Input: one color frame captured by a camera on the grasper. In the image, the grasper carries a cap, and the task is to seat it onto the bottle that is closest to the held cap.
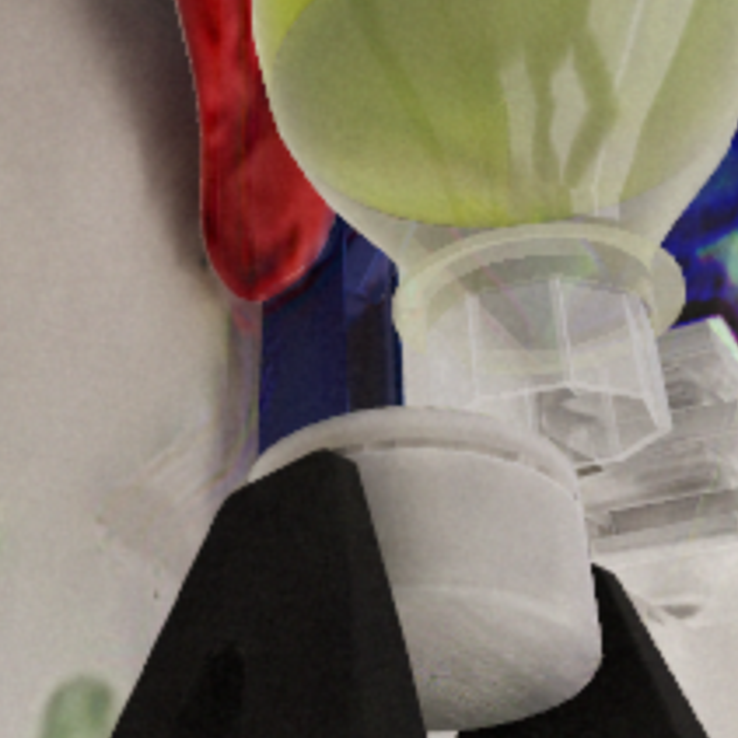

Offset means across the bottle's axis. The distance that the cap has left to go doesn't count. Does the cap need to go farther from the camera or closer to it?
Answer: Farther from the camera, by 10 mm.
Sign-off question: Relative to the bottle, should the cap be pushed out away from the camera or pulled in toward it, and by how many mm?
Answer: Out away from the camera, 10 mm
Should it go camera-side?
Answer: No.
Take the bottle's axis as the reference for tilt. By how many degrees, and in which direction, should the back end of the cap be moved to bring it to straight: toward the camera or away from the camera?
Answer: 9°, away from the camera
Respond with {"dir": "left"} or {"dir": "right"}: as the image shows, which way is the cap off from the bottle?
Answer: {"dir": "left"}
